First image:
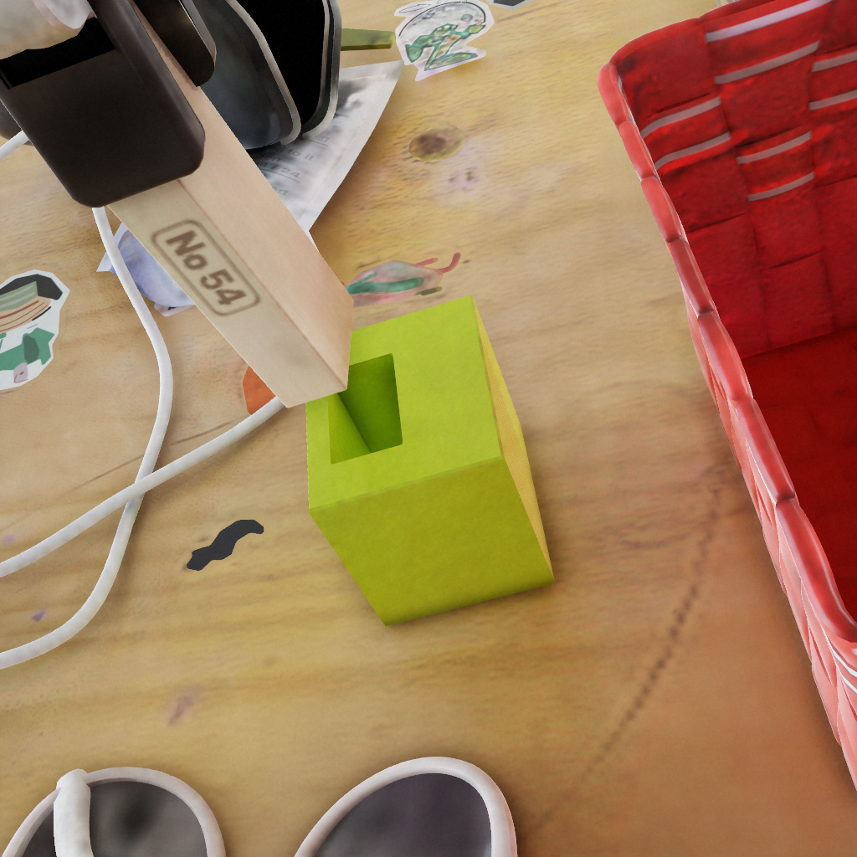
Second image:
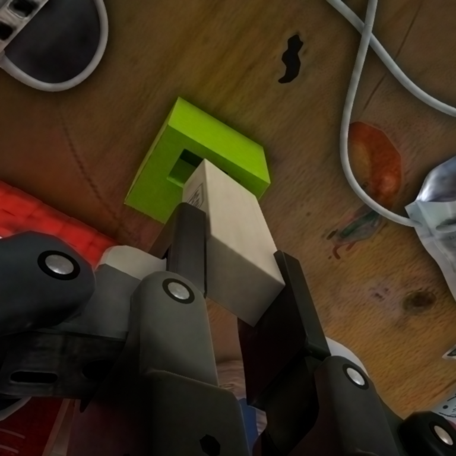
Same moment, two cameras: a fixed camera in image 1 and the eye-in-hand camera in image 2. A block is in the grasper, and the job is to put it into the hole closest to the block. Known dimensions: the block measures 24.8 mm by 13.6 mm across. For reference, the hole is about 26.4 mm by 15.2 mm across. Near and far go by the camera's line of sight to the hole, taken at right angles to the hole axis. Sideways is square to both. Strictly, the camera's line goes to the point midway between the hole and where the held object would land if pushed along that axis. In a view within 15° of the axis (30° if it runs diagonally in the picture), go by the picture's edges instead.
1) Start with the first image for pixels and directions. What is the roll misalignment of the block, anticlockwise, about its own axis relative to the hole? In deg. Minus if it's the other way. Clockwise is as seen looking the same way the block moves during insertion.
-7

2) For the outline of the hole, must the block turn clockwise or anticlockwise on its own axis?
Anticlockwise

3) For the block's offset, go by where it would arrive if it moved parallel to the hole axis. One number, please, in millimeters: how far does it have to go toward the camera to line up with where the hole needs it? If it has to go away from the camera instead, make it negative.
+6.3 mm

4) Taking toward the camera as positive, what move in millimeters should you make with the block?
6.3 mm

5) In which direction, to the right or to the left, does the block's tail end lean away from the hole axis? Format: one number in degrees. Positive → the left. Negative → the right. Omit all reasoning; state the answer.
+8

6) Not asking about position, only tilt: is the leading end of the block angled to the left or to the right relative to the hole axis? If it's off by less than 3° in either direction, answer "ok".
Right

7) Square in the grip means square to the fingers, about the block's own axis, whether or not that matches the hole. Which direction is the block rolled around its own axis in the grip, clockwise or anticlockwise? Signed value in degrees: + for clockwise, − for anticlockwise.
+7

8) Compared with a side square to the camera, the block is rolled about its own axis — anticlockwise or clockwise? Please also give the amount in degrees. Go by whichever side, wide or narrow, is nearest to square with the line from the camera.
Clockwise, 31°
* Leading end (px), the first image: [321, 353]
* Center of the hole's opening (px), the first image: [362, 406]
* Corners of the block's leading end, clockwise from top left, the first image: [297, 319], [354, 300], [347, 390], [286, 409]
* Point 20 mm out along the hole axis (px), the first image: [327, 340]
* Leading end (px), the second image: [219, 191]
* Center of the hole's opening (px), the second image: [203, 179]
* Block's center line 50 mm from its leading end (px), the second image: [228, 243]
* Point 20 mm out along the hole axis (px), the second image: [201, 200]
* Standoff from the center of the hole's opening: 12.5 mm
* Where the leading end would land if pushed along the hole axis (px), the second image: [220, 178]
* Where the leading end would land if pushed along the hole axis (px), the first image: [343, 393]

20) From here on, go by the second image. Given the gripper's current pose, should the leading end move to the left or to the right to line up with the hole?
Left

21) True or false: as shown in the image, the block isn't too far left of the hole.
True

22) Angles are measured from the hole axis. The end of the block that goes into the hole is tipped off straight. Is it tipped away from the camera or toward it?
away

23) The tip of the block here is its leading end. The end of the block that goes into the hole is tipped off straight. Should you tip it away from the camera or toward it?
toward
